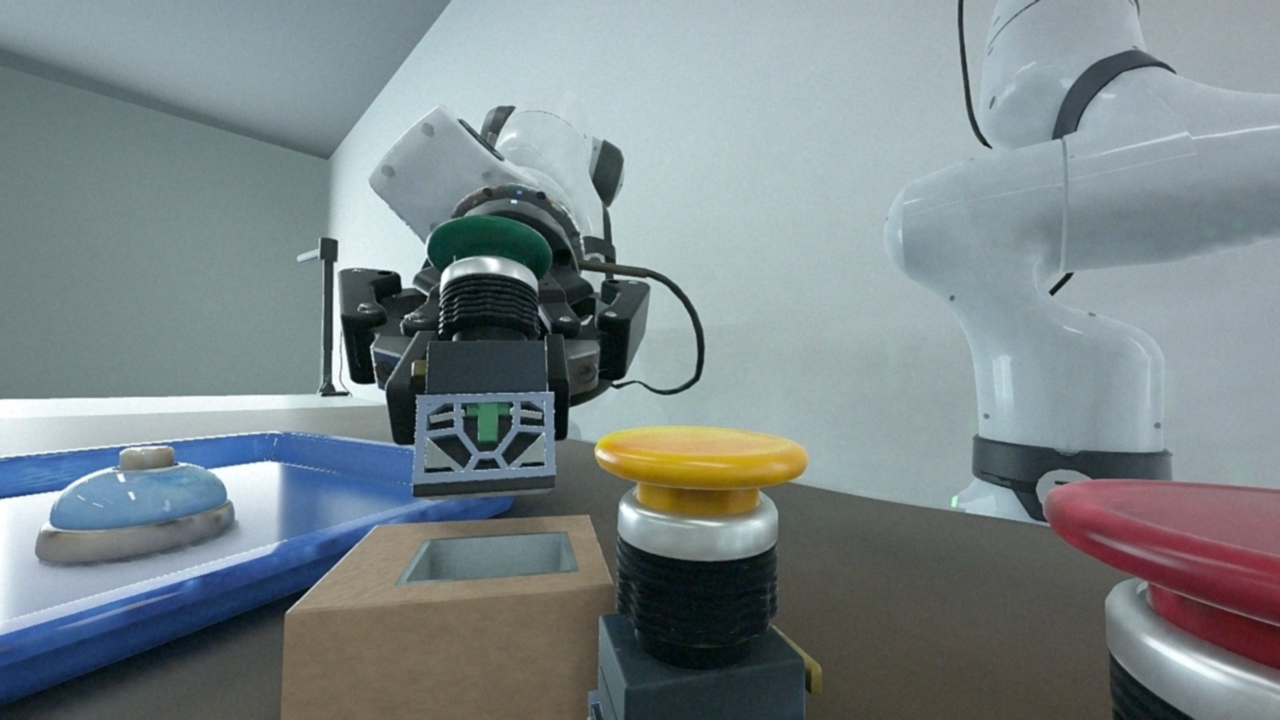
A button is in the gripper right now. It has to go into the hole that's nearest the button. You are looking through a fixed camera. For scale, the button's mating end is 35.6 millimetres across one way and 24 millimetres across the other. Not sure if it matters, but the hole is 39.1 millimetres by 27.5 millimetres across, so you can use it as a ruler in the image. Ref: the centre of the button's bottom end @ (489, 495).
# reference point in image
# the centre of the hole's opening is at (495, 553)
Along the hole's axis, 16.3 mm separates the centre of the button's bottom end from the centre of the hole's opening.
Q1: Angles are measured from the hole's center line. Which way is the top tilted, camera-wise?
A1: Away from the camera.
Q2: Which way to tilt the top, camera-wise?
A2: Toward the camera.
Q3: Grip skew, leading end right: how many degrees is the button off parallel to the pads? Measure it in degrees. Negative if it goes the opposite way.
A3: 1.1
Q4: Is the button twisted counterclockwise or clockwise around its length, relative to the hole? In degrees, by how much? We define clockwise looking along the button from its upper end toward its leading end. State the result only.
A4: 0.9° counterclockwise
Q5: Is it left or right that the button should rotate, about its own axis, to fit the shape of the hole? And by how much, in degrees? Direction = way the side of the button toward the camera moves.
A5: 0.9° left
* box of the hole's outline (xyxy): [405, 532, 570, 582]
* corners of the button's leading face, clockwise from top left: (411, 497), (555, 487), (551, 492), (429, 501)
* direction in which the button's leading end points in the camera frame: [0.08, 0.94, -0.32]
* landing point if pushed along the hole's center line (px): (487, 554)
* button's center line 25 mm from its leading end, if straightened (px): (492, 404)
